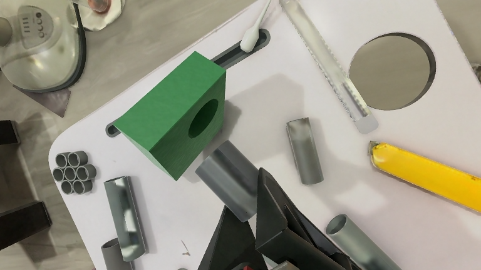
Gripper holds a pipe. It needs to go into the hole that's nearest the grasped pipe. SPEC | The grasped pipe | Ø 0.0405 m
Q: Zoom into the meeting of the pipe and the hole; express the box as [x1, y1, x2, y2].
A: [90, 70, 290, 270]
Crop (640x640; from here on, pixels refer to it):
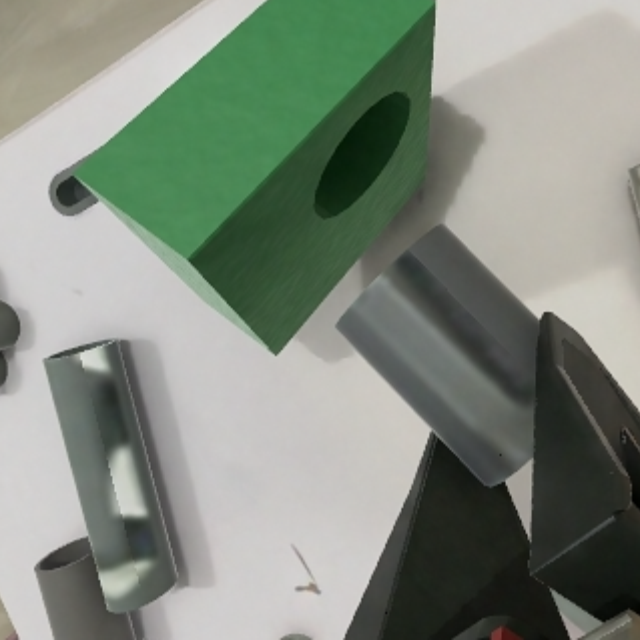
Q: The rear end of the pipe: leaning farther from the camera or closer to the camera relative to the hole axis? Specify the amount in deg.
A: farther, 5°
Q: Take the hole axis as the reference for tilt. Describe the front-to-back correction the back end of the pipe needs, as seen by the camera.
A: Leaning toward the camera
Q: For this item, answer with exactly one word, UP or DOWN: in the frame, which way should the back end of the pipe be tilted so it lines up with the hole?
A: UP
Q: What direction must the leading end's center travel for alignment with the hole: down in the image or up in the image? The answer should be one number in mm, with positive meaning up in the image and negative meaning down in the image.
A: 23.9
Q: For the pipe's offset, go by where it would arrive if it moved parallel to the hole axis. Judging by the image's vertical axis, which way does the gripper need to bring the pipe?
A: Up
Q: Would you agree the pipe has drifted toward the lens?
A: Yes
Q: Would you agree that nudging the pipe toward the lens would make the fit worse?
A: Yes
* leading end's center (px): (390,275)
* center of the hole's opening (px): (364,156)
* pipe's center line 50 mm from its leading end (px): (520,408)
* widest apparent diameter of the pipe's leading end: 151 px
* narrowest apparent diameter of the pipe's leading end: 15 px
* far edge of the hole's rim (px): (381,172)
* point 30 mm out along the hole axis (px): (443,210)
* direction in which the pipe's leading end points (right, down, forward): [-0.71, -0.70, 0.08]
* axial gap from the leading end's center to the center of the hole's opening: 32.0 mm
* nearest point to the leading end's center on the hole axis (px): (448,214)
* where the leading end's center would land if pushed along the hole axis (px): (299,210)
